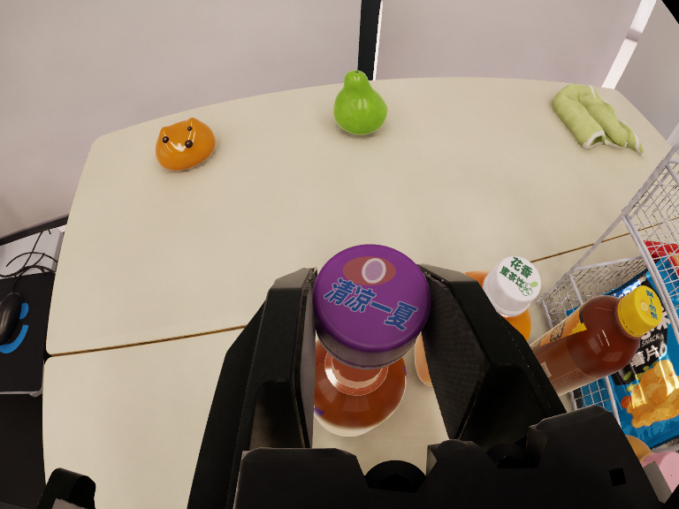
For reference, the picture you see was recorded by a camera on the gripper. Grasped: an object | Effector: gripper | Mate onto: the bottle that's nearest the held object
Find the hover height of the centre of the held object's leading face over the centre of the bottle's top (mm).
59.6
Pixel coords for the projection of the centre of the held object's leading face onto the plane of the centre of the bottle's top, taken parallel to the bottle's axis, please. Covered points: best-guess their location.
(356, 368)
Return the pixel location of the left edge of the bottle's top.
(331, 355)
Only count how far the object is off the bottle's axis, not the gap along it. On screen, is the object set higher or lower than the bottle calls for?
lower
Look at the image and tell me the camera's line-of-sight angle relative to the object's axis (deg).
22
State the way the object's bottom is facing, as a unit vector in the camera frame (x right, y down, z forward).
[-0.01, 0.53, 0.85]
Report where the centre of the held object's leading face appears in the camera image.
(366, 319)
